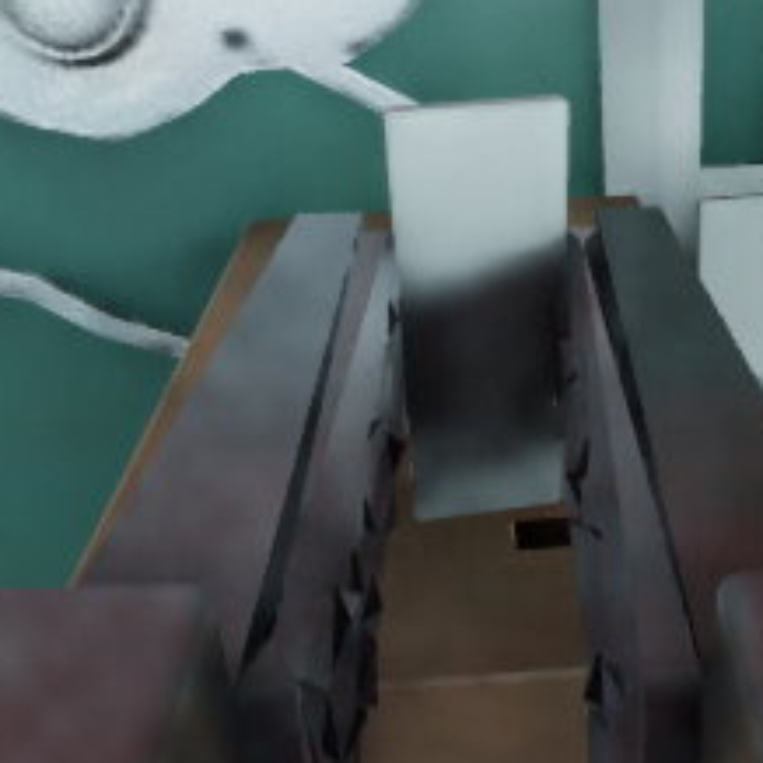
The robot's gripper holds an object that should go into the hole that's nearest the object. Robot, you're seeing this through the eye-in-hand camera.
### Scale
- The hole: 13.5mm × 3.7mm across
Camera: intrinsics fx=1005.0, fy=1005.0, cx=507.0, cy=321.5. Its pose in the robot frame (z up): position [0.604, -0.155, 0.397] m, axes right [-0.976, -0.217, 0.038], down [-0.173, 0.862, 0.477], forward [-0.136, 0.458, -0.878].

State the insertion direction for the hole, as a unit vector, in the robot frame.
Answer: [-0.28, 0.96, 0.00]

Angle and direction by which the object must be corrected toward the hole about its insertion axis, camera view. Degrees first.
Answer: 9° clockwise

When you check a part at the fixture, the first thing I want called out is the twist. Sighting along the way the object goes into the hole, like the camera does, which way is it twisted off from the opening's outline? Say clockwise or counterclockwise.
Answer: counterclockwise

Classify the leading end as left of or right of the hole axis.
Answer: Left

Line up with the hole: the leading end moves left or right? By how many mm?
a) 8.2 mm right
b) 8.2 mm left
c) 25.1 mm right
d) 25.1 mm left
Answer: a

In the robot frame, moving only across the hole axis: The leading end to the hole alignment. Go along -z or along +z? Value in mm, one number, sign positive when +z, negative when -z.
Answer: -3.3

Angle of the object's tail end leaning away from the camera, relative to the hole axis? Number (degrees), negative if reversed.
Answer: -1

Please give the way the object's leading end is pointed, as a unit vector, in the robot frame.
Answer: [-0.23, 0.97, -0.02]

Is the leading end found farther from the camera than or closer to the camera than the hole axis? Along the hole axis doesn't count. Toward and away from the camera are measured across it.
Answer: Closer

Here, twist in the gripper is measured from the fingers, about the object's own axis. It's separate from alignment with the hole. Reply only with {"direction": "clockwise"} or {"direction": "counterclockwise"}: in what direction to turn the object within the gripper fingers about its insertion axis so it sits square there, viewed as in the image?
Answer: {"direction": "clockwise"}

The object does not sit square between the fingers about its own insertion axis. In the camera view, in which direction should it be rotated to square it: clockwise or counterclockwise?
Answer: Clockwise

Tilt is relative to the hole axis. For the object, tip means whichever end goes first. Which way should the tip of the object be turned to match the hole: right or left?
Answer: Right

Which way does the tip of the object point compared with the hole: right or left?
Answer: Left

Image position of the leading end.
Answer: (488, 506)

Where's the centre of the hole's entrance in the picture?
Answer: (591, 529)

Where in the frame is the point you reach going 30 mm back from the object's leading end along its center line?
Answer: (477, 134)

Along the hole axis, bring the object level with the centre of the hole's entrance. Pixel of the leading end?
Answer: (493, 564)

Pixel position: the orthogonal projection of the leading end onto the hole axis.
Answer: (589, 472)
